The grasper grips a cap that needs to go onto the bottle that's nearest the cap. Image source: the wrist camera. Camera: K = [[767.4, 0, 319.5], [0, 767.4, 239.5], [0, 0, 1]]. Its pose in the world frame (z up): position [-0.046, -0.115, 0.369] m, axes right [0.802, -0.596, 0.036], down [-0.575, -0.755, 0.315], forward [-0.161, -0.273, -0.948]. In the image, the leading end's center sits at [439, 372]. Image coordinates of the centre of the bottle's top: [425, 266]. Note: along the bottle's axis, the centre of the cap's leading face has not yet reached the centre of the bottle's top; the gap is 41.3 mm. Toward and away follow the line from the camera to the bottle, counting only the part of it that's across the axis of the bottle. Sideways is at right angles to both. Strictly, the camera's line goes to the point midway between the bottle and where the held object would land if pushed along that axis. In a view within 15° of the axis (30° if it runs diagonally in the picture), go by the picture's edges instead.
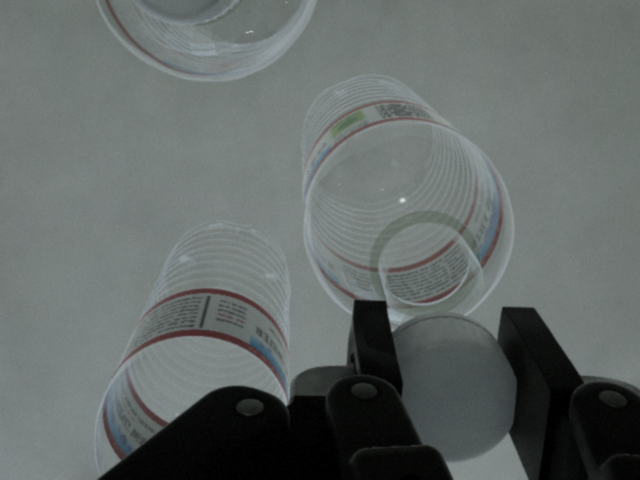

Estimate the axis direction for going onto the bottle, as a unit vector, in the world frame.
[0.00, 0.00, -1.00]

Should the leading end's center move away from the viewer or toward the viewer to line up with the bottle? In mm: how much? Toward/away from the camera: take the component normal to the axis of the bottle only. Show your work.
Leading end at [439, 372], bottle at [425, 266]
Gap along the axis ≈ 41.3 mm
Pushed straight on, it lands at [411, 298]
Its miss has a component of 24.8 px away from the viewer
Scale that way ≈ 3.47 px/mm
Offset = 24.8 / 3.47 = 7.1 mm
Final answer: Toward, 7.1 mm

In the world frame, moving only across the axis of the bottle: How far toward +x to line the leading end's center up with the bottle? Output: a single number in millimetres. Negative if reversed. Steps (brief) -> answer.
Move to the right ≈ 6.9 mm, along [0.97, -0.22, 0.00]
Move away from the viewer ≈ -7.2 mm, along [-0.22, -0.97, 0.00]
x: 6.9 × 0.97 + -7.2 × -0.22 = 8.3 mm
Final answer: +8.3

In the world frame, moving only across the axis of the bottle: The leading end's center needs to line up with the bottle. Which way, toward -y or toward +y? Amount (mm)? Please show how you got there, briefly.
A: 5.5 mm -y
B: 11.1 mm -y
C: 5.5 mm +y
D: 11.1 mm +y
Move to the right ≈ 6.9 mm, along [0.97, -0.22, 0.00]
Move away from the viewer ≈ -7.2 mm, along [-0.22, -0.97, 0.00]
y: 6.9 × -0.22 + -7.2 × -0.97 = 5.5 mm
Final answer: C

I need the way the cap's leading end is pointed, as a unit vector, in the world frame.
[-0.02, -0.05, -1.00]

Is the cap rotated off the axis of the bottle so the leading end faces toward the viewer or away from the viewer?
Away

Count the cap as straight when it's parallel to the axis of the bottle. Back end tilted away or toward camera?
toward
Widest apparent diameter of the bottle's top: 113 px
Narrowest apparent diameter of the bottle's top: 103 px
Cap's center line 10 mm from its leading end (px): [447, 394]
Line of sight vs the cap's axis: 27 deg
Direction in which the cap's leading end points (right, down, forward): [-0.02, -0.27, 0.96]
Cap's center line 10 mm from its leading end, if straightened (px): [448, 396]
